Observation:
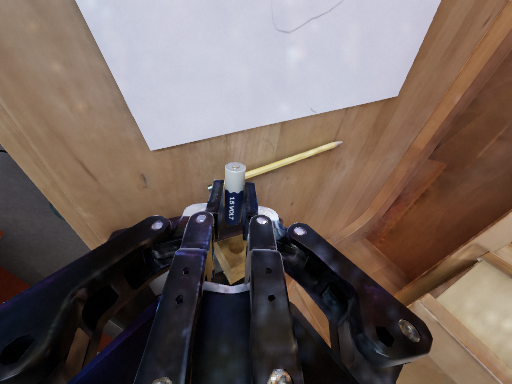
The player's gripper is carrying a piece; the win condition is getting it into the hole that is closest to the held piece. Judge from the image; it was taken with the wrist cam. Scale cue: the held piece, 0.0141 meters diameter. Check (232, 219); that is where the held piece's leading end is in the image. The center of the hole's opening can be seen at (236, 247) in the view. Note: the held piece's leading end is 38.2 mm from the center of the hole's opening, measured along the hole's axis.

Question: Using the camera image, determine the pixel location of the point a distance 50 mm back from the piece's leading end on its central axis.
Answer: (235, 165)

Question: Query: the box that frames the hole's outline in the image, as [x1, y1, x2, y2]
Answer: [229, 240, 244, 253]

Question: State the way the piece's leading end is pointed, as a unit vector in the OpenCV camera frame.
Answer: [-0.11, 0.81, 0.57]

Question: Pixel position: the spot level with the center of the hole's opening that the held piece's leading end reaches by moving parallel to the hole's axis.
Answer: (231, 246)

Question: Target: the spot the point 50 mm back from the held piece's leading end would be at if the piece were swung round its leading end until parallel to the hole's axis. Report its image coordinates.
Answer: (235, 167)

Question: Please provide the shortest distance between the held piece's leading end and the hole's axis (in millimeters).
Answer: 5.0 mm
